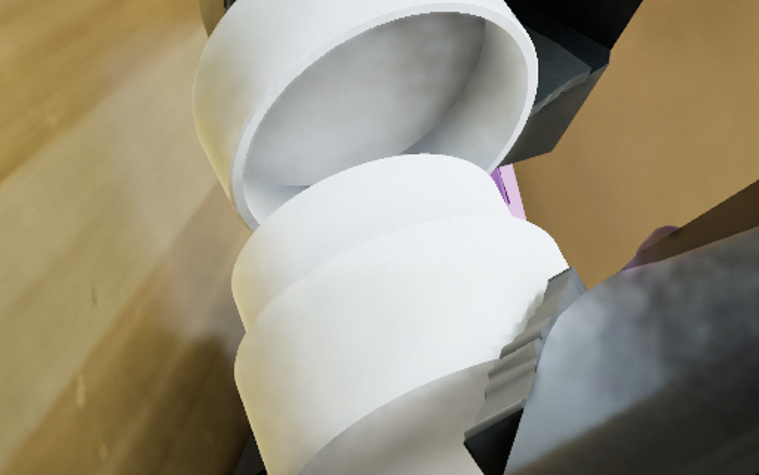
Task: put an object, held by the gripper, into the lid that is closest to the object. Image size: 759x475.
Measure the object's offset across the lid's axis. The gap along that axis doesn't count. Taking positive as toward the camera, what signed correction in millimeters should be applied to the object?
+6 mm
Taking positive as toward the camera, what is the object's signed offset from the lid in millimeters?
-6 mm
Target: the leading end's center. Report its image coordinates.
[369, 251]
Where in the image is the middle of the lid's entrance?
[390, 140]
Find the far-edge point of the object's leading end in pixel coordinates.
[407, 309]
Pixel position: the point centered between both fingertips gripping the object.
[453, 429]
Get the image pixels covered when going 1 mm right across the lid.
10.1
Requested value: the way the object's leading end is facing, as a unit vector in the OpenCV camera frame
[-0.37, -0.82, 0.43]
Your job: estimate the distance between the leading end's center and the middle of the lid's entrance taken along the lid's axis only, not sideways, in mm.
6 mm
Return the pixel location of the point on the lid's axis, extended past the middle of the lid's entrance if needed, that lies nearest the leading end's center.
[417, 183]
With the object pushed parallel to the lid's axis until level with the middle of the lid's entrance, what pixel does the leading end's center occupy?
[345, 209]
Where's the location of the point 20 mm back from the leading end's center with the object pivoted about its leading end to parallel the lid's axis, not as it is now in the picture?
[459, 409]
